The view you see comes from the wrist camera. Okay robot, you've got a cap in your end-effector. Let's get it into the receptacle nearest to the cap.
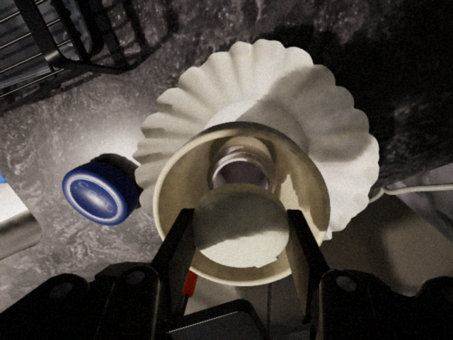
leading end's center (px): (239, 222)
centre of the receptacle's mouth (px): (238, 216)
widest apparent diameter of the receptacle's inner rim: 166 px
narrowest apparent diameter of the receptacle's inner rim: 145 px
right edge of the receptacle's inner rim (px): (323, 220)
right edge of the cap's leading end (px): (287, 224)
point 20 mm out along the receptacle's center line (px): (237, 242)
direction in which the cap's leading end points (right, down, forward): [0.06, -0.48, 0.88]
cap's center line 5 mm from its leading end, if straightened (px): (239, 228)
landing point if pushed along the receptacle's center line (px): (240, 216)
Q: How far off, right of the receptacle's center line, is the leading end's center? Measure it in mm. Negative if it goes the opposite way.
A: 0.6
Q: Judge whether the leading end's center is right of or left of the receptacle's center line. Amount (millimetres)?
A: right, 0.6 mm
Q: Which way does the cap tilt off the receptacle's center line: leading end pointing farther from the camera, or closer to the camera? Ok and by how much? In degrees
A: closer, 9.6°
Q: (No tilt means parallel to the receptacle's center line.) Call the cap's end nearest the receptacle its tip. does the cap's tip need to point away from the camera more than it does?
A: yes
